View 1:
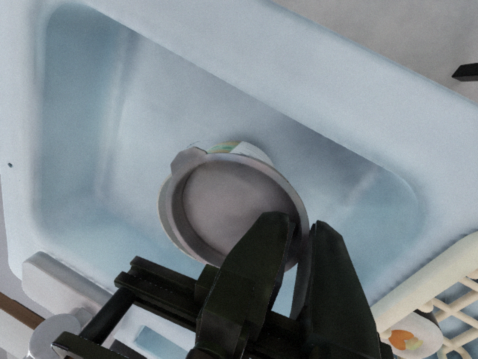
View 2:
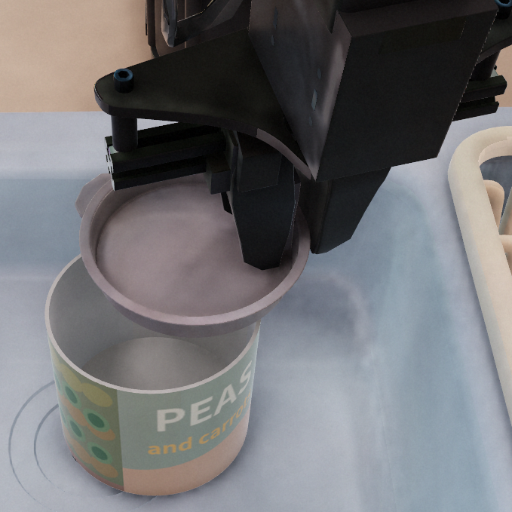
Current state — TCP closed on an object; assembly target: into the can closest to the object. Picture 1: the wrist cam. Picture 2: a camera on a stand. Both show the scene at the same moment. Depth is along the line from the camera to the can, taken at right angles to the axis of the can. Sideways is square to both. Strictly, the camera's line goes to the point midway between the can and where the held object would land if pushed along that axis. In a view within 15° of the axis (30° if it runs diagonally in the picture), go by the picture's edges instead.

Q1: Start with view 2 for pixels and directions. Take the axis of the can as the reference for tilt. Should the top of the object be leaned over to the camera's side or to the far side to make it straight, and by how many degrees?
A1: To the far side, 4 degrees.
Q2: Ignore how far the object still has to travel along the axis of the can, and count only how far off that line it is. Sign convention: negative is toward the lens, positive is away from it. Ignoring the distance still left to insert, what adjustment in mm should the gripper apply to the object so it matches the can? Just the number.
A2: -16.6
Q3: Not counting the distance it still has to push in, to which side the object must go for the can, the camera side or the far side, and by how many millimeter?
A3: To the camera side, 16.6 mm.
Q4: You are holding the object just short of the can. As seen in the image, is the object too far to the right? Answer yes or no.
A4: Yes
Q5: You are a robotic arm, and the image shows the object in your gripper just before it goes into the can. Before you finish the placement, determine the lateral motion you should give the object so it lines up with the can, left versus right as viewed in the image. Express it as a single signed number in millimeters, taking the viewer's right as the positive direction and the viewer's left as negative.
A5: -11.7 mm
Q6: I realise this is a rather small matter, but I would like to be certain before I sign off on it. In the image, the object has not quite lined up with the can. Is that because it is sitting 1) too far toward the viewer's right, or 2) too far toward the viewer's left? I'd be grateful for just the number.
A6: 1
